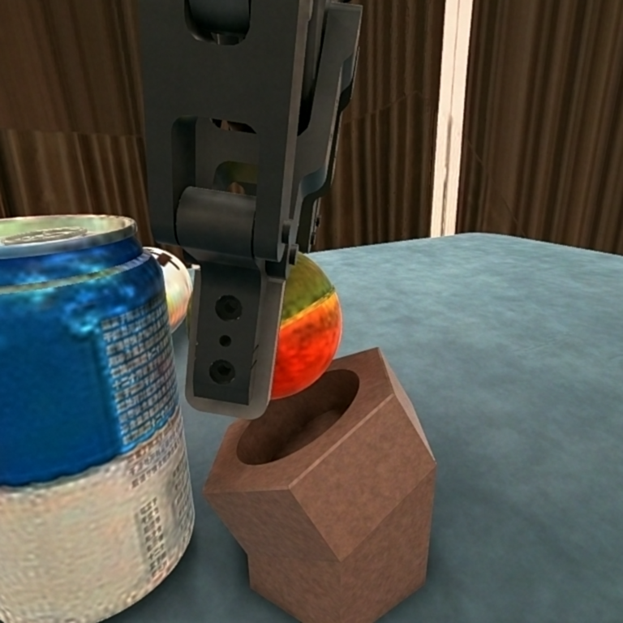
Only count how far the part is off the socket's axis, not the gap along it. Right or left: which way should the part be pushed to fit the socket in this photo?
It should be pushed to the left.
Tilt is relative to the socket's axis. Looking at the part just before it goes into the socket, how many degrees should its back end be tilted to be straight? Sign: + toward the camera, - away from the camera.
+3°
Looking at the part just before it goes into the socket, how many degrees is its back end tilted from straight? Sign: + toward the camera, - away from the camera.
-3°
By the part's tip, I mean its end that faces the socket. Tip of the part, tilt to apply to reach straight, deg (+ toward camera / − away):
-3°
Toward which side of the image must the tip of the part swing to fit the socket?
Right
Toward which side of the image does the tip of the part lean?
Left
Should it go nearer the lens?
Yes
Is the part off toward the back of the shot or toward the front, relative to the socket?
Toward the back
